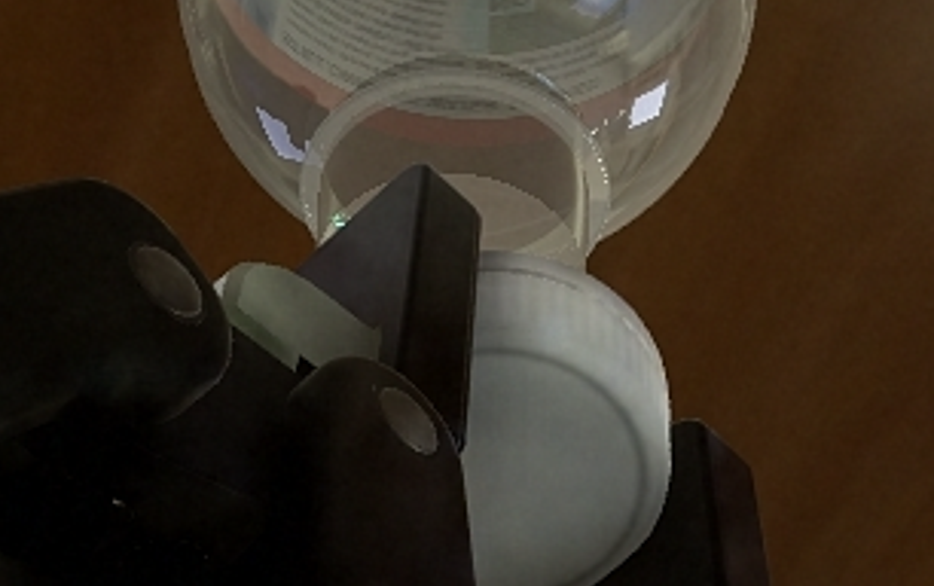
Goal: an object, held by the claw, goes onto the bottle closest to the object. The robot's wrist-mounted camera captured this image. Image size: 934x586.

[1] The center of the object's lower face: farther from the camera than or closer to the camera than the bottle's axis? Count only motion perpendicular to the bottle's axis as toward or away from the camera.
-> closer

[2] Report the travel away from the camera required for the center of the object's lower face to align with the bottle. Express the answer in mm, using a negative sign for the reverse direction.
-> 2

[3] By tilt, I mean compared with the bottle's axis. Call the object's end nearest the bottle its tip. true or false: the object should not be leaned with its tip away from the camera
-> true

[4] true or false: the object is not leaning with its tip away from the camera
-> false

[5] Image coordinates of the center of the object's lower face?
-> [495, 400]

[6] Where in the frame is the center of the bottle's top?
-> [449, 275]

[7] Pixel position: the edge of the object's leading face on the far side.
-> [488, 541]

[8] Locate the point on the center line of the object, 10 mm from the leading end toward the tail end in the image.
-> [494, 467]

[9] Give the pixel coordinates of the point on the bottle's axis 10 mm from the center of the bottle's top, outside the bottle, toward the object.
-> [445, 354]

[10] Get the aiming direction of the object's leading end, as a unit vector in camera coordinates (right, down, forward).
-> [0.02, -0.41, 0.91]

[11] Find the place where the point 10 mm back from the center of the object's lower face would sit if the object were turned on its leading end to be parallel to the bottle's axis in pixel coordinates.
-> [492, 491]

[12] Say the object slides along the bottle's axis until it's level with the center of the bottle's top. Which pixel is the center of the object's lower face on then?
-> [500, 264]

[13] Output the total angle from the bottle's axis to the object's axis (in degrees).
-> 15
